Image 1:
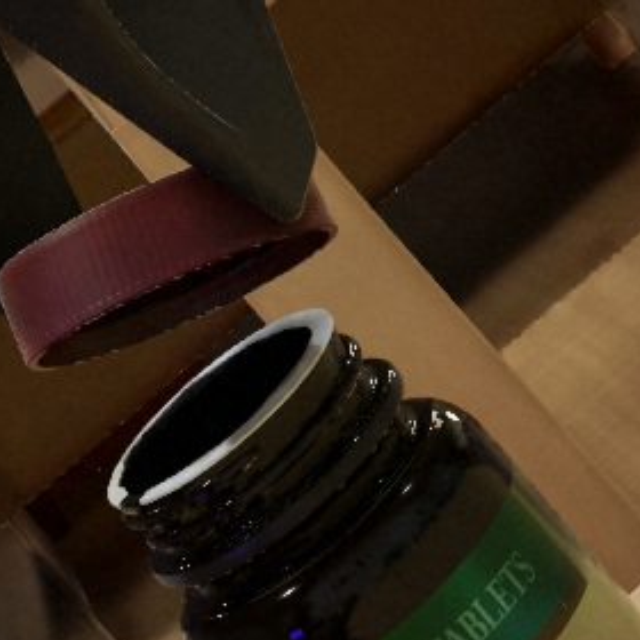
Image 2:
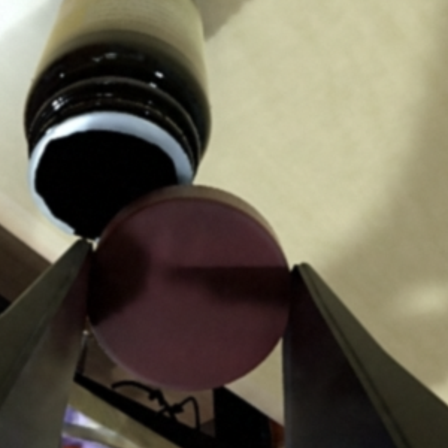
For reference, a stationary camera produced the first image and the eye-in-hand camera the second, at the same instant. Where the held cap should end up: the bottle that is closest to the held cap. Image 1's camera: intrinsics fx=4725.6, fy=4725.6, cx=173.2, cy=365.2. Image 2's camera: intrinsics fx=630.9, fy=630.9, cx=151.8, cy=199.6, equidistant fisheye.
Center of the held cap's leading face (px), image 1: [184, 299]
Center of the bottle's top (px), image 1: [217, 405]
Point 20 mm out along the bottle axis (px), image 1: [114, 287]
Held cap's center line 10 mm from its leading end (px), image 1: [150, 224]
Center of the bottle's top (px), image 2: [109, 185]
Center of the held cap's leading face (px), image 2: [188, 281]
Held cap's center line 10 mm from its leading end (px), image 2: [189, 298]
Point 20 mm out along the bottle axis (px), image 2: [101, 249]
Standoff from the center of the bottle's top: 17.8 mm
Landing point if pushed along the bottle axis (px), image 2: [187, 224]
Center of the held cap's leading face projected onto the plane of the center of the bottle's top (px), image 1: [277, 408]

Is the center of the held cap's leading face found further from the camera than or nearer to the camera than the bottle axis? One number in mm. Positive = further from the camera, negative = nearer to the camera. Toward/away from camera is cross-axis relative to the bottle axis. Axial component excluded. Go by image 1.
-19.7

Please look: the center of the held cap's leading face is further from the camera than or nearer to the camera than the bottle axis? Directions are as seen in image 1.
Nearer

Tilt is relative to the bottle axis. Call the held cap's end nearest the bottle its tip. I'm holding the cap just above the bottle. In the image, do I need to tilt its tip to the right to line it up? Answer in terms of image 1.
Yes

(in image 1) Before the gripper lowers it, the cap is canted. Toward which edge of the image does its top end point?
Right

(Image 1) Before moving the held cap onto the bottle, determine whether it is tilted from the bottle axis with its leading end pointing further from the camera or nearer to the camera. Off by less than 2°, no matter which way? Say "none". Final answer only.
Nearer

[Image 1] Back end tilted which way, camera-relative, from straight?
Away from the camera.

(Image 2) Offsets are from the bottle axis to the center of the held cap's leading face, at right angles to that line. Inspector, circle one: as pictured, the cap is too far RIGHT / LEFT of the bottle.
Right

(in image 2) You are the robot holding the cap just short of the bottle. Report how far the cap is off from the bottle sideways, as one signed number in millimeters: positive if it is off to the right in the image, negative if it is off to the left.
+17.6 mm

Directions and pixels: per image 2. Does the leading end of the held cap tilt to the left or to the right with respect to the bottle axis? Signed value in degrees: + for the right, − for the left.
3

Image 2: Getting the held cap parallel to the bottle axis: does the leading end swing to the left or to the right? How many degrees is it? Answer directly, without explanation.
Left, 3°
